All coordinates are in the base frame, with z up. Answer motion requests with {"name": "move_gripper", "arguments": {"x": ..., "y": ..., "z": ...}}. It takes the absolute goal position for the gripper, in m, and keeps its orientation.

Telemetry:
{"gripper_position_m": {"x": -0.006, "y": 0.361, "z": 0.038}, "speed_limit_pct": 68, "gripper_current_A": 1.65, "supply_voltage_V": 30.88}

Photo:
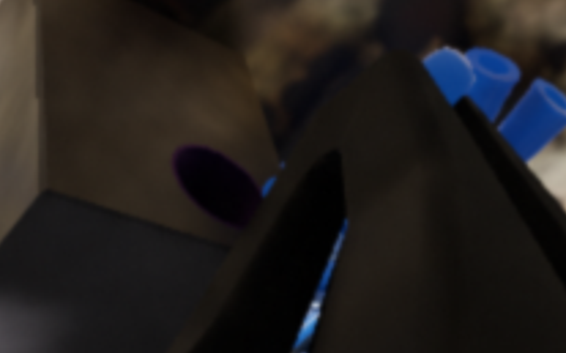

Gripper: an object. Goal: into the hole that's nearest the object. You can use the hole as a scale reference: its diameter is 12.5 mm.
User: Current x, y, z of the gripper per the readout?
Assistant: {"x": -0.006, "y": 0.361, "z": 0.038}
